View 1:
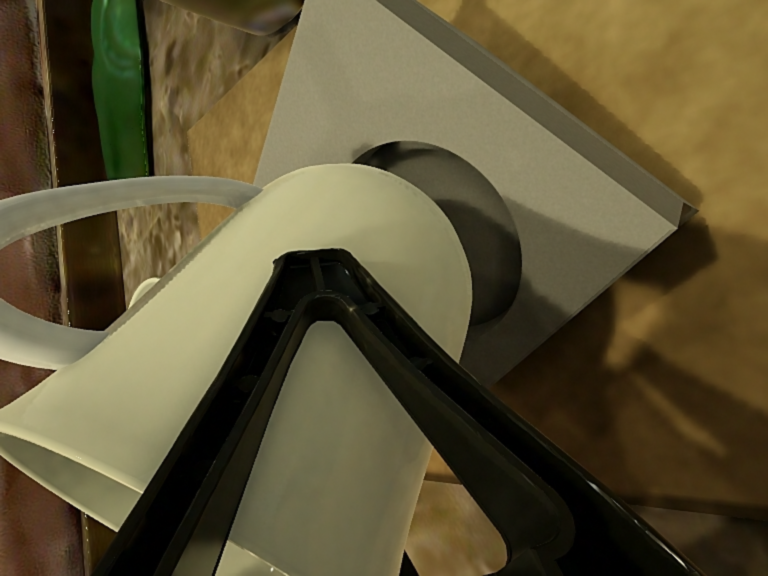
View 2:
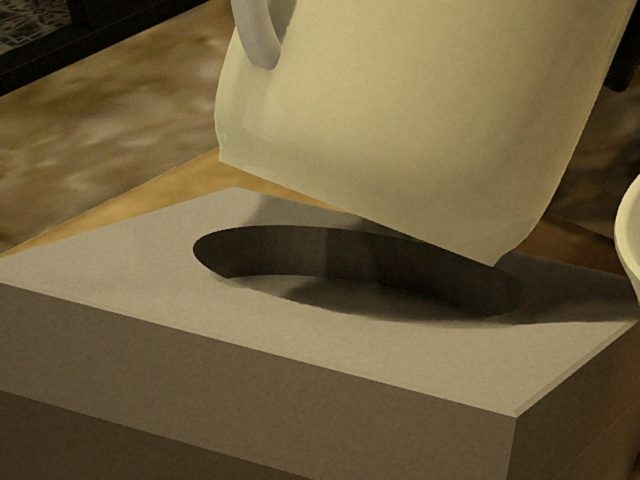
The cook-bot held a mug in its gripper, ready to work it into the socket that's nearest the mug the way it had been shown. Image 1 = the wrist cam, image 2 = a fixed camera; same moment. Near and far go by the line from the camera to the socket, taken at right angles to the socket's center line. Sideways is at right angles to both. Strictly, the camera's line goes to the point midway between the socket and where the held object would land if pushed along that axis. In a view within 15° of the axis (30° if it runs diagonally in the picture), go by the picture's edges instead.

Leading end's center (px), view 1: (370, 249)
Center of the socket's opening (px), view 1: (415, 251)
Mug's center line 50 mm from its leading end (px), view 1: (297, 367)
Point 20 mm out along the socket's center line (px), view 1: (384, 274)
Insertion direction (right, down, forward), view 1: [0.53, -0.43, 0.73]
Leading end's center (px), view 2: (355, 213)
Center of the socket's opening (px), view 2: (360, 269)
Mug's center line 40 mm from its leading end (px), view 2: (422, 42)
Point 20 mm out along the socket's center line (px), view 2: (373, 182)
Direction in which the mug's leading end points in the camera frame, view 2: [-0.36, 0.93, 0.02]
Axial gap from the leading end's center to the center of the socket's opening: 14.5 mm
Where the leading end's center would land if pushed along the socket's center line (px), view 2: (346, 277)
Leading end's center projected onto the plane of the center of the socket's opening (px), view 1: (393, 234)
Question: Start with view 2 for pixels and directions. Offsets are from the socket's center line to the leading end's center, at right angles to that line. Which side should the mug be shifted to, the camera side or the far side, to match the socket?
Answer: The far side, 9.6 mm.
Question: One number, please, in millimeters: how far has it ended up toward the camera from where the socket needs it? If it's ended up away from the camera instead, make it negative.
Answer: +9.6 mm
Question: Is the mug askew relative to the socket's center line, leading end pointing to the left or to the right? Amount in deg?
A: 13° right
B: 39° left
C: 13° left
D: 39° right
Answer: C
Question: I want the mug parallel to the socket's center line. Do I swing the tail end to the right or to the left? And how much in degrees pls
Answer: Left, 13°
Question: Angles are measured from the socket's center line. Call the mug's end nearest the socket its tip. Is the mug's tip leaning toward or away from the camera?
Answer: It's leaning toward the camera.
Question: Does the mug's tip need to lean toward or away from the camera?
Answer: It needs to lean away from the camera.
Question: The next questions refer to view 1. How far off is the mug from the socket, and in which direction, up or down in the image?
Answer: 9.4 mm up
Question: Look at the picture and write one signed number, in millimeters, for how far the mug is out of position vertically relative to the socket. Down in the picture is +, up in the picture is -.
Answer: -9.4 mm
